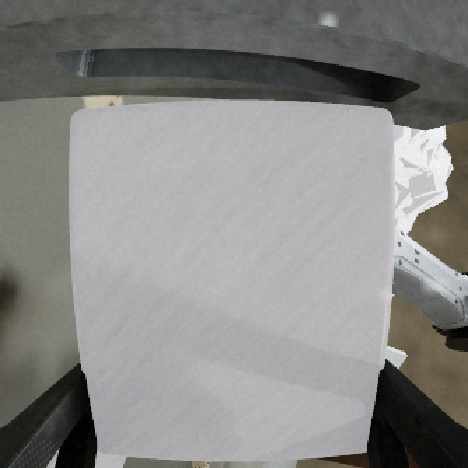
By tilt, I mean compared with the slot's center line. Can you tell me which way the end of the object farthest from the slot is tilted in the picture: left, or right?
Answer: Right

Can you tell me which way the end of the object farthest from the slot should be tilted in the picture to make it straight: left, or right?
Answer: Left

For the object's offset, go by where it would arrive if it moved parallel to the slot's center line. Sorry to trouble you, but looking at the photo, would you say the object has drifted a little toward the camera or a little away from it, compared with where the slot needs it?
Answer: away

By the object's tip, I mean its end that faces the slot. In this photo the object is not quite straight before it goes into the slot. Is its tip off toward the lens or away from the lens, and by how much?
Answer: Away from the lens, 4°
